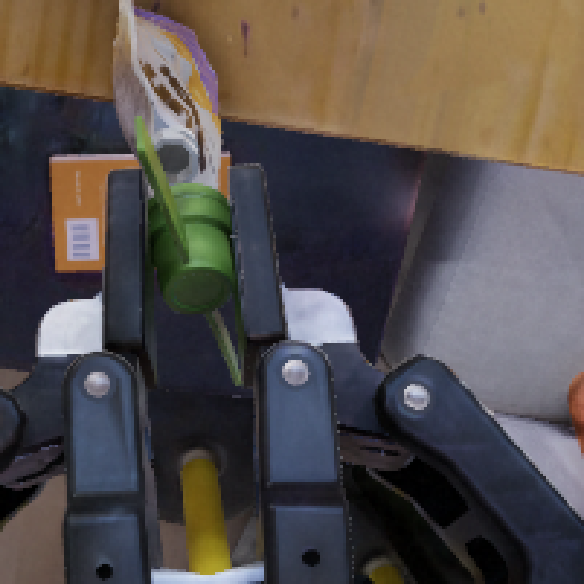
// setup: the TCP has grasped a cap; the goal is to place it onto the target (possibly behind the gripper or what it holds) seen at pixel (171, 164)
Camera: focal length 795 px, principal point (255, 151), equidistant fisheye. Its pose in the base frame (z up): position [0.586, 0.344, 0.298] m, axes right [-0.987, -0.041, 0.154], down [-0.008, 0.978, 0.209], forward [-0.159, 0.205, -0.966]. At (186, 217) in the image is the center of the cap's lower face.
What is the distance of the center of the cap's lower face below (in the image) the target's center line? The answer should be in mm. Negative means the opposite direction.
5
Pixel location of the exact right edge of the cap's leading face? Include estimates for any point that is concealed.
(232, 214)
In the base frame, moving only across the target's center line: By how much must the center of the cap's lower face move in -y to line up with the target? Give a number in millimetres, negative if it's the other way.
4
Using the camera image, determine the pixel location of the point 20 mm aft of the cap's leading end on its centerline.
(199, 292)
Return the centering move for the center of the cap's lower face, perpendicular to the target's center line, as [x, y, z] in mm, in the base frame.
[1.5, -4.5, 0.0]
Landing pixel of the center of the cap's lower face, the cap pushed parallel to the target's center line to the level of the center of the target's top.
(178, 183)
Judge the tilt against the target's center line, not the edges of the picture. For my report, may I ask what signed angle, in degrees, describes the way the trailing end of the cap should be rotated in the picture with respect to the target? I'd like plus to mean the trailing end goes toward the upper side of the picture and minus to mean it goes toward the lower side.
+25.4°
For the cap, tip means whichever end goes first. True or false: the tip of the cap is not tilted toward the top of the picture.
False
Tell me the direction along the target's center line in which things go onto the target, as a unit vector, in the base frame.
[0.00, 0.00, -1.00]
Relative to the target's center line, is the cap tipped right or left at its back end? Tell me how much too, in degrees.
Right, 2.3 degrees
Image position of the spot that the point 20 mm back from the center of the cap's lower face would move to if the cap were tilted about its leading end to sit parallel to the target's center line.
(194, 251)
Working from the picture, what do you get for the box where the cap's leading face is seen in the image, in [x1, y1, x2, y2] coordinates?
[140, 181, 232, 250]
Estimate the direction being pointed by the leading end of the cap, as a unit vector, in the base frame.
[0.06, -0.43, -0.90]
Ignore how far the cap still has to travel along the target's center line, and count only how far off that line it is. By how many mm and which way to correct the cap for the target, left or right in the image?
1 mm left
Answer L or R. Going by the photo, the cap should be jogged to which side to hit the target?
L
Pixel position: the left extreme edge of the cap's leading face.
(139, 220)
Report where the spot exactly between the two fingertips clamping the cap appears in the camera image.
(186, 195)
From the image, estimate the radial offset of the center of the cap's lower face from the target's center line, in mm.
5 mm
